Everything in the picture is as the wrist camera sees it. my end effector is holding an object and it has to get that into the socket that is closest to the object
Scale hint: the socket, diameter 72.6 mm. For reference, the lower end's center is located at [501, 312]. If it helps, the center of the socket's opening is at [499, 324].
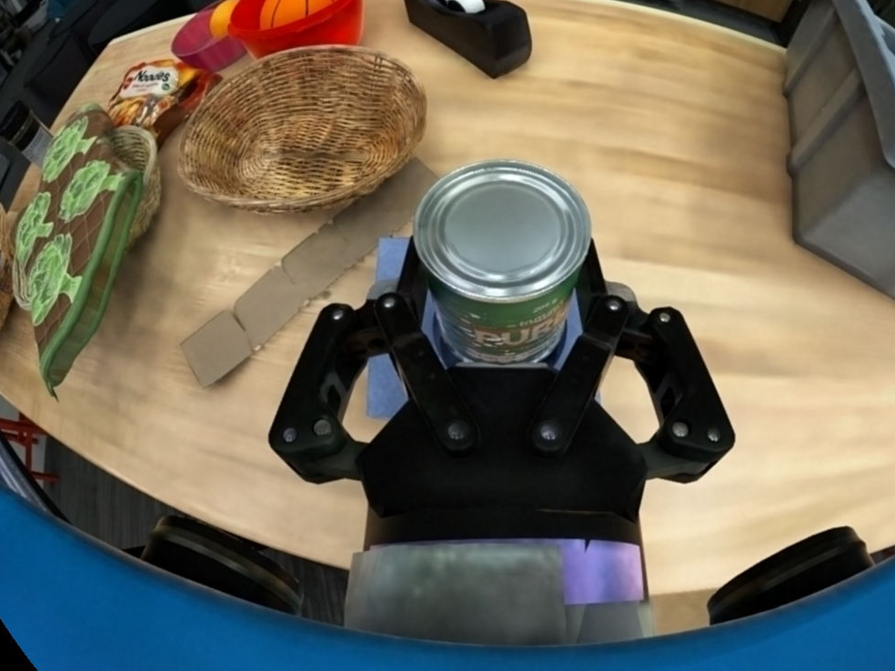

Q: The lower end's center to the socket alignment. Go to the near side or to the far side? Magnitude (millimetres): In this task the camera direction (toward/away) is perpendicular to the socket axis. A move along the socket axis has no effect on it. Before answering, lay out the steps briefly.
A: Lower end at [501, 312], socket at [499, 324]
Gap along the axis ≈ 6.5 mm
Pushed straight in, it lands at [501, 316]
Its miss has a component of 8.7 px to the far side
Scale that way ≈ 1.79 px/mm
Offset = 8.7 / 1.79 = 4.9 mm
=> near side, 4.9 mm
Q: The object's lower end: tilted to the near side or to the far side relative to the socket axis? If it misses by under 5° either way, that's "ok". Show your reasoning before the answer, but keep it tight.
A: Lower end at [501, 312]
50 mm back along its center line: [502, 258]
If it were straight, that would be at [503, 276]
The difference has a component of 18.8 px to the far side
At about 2.2 px/mm, that's 18.8 / 2.2 = 8.5 mm
Its top leans asin(8.5 / 50) = 10° that way, so its lower end points to the near side
=> near side
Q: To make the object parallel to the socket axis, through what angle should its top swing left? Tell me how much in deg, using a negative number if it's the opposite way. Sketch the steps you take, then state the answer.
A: Lower end at [501, 312]
50 mm back along its center line: [502, 258]
If it were straight, that would be at [503, 276]
The difference has a component of 2.3 px left
At about 2.39 px/mm, that's 2.3 / 2.39 = 1.0 mm
Its top leans asin(1.0 / 50) = 1° that way, so its lower end points right
=> -1
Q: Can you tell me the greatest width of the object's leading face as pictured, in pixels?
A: 128 px
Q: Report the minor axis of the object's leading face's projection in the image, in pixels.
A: 113 px
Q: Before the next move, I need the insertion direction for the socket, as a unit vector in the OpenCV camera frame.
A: [-0.05, 0.35, 0.93]
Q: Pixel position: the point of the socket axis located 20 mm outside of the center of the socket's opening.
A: [500, 313]
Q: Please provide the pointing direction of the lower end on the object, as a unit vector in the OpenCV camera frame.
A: [-0.04, 0.51, 0.86]
